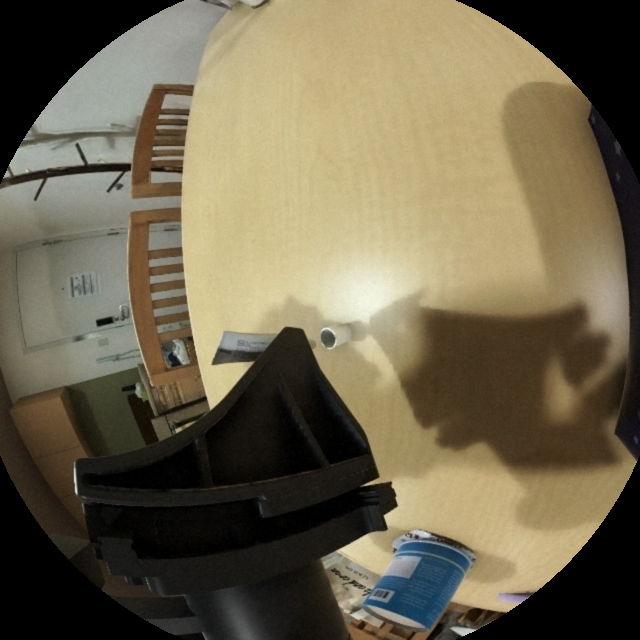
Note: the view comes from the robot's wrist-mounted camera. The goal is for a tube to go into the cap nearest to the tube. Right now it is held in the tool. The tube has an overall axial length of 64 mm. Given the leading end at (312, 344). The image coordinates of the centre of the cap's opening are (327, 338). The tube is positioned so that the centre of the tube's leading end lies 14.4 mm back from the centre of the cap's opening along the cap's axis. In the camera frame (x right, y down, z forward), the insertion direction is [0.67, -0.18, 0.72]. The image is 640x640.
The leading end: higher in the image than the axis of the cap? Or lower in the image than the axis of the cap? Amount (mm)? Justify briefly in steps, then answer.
Leading end at (312, 344), cap at (327, 338)
Gap along the axis ≈ 14.4 mm
Pushed straight in, it lands at (327, 338)
Its miss has a component of 0.2 px down in the image
Scale that way ≈ 1.47 px/mm
Offset = 0.2 / 1.47 = 0.1 mm
=> 0.1 mm lower

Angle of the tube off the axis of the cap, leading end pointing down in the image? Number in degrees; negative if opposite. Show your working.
Leading end at (312, 344)
50 mm back along its center line: (242, 348)
If it were straight, that would be at (244, 368)
The difference has a component of 19.7 px up in the image
At about 1.98 px/mm, that's 19.7 / 1.98 = 9.9 mm
Its rear end leans asin(9.9 / 50) = 11° that way, so its leading end points down in the image
=> 11

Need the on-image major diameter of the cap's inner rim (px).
19

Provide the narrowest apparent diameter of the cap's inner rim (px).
14

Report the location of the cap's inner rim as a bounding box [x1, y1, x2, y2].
[320, 329, 335, 347]

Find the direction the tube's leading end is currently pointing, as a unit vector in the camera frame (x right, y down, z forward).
[0.69, 0.02, 0.72]

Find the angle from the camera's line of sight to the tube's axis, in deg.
46
